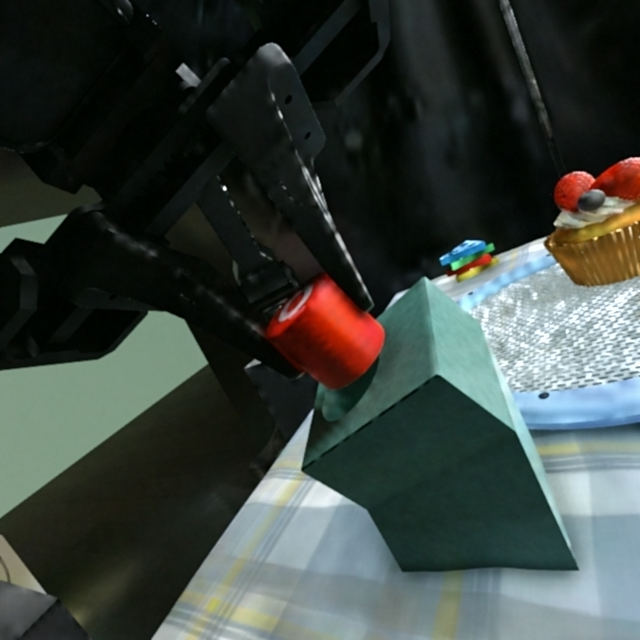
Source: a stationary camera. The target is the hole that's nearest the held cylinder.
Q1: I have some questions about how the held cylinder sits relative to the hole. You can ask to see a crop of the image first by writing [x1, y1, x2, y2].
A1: [250, 260, 480, 490]
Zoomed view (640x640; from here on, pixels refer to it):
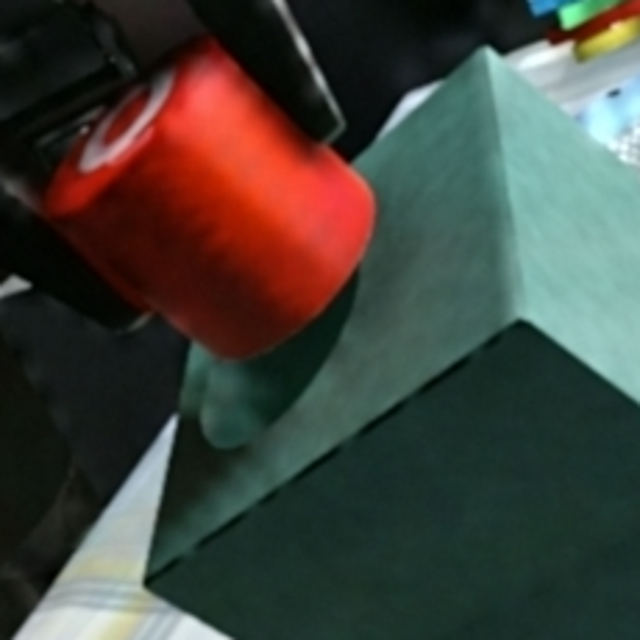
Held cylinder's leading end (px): (287, 269)
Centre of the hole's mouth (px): (277, 337)
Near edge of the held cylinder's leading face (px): (334, 299)
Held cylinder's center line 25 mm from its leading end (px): (149, 142)
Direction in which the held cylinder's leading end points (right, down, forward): [0.70, 0.65, 0.31]
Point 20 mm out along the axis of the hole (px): (157, 256)
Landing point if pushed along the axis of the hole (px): (322, 294)
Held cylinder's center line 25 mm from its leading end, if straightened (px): (131, 159)

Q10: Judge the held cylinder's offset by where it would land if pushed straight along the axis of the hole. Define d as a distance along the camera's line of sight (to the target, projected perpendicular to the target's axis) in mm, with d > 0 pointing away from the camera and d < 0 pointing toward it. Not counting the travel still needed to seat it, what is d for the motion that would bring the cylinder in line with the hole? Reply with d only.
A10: 4.2

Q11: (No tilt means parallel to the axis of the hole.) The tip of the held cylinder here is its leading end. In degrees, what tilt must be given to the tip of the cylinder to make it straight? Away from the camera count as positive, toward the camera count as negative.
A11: -4°

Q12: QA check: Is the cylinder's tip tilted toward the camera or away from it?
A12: The tip is tilted 4° away from the camera.

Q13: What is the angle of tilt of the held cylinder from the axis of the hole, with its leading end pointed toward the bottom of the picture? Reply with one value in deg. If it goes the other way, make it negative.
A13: +7

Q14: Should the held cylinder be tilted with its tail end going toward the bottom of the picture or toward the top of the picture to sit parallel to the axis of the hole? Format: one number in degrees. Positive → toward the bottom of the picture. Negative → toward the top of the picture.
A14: +7
